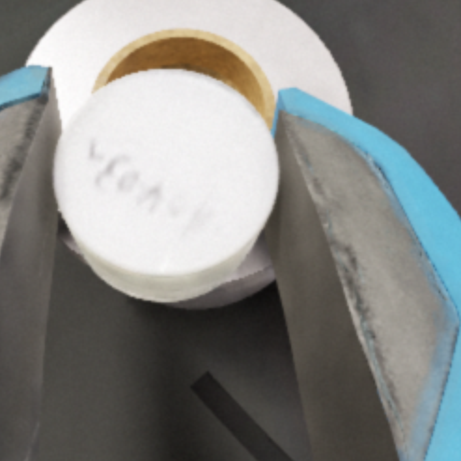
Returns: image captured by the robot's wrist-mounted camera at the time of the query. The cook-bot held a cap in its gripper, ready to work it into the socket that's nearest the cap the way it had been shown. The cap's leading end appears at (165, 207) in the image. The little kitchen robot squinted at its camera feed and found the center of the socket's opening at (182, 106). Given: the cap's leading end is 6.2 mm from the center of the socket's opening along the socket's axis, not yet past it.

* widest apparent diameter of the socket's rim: 166 px
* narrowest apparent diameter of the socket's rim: 150 px
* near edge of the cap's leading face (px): (162, 302)
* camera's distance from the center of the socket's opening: 11.1 cm
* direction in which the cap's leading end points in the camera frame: [0.03, 0.42, 0.91]
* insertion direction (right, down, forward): [0.05, 0.32, 0.95]
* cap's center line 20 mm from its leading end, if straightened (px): (164, 181)
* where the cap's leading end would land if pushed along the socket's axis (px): (165, 213)
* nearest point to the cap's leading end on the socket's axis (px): (183, 94)
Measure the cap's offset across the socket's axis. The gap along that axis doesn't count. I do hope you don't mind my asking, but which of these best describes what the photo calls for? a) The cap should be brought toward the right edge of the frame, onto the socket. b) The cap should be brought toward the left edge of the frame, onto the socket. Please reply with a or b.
a
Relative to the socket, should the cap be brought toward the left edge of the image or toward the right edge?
It should be brought toward the right edge.
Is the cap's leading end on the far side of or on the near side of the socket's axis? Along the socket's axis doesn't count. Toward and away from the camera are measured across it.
near side
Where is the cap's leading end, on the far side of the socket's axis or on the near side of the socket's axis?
near side
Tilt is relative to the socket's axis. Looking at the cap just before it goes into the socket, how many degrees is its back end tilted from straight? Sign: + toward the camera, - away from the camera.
-6°
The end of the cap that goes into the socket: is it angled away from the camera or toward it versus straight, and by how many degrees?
Toward the camera, 6°
